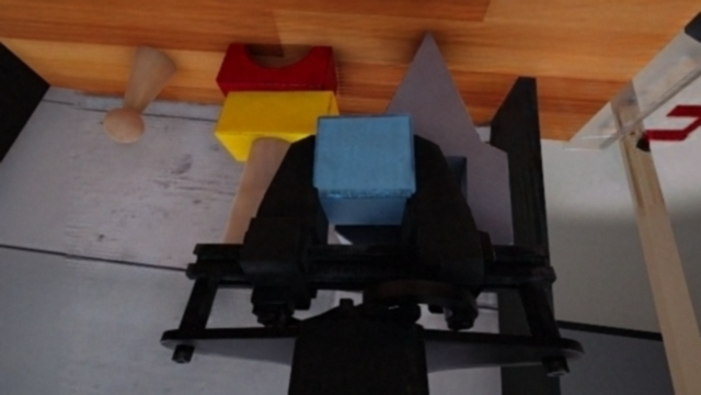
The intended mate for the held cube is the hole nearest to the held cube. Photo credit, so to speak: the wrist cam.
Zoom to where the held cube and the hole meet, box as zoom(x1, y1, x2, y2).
zoom(200, 30, 560, 390)
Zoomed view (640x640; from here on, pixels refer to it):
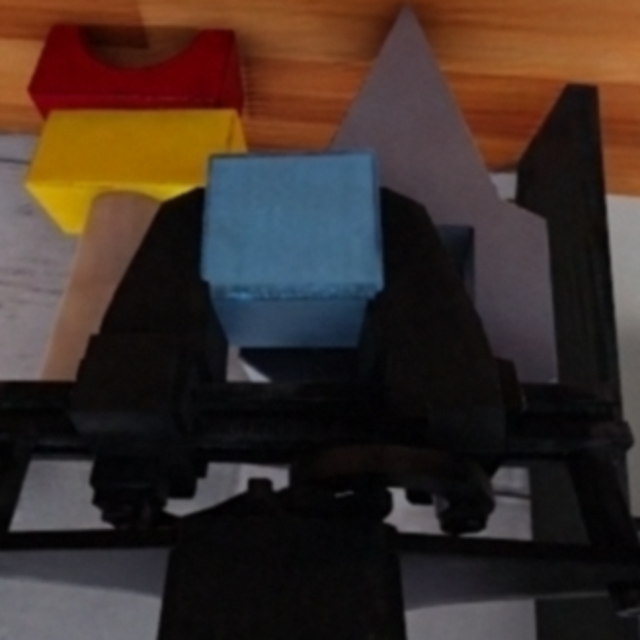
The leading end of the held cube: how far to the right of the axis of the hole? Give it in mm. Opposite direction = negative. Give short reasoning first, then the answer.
Leading end at [295, 285], hole at [393, 287]
Gap along the axis ≈ 6.0 mm
Pushed straight in, it lands at [299, 297]
Its miss has a component of 95.0 px to the left
Scale that way ≈ 4.53 px/mm
Offset = 95.0 / 4.53 = 21.0 mm
Final answer: -21.0
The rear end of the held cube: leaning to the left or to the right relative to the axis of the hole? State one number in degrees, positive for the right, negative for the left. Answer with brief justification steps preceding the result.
Leading end at [295, 285]
20 mm back along its center line: [292, 243]
If it were straight, that would be at [282, 237]
The difference has a component of 9.2 px to the right
At about 5.38 px/mm, that's 9.2 / 5.38 = 1.7 mm
Its rear end leans asin(1.7 / 20) = 5° that way, so its leading end points to the left
Final answer: 5
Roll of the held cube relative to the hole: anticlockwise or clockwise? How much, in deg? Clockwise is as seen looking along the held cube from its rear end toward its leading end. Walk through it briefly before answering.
Across its leading end, its midline runs from [226, 285] to [366, 284]
Matched to the hole, that would run from [227, 279] to [366, 291]
So it's rolled about 6° anticlockwise
Final answer: anticlockwise, 6 degrees
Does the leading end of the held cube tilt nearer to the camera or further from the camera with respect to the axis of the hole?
further
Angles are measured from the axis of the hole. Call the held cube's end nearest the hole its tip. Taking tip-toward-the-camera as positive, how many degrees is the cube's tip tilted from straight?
-4 degrees
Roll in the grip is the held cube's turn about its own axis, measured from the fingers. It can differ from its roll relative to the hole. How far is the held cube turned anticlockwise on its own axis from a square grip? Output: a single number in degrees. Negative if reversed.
0
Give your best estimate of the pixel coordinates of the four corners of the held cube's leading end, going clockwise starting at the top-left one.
[229, 227], [363, 225], [369, 348], [223, 349]
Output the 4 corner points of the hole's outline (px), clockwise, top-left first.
[322, 222], [474, 225], [476, 363], [308, 352]
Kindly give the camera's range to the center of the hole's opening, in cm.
13.4 cm
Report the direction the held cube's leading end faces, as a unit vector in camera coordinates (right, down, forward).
[0.08, 0.37, 0.93]
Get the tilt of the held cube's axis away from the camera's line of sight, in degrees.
23 degrees
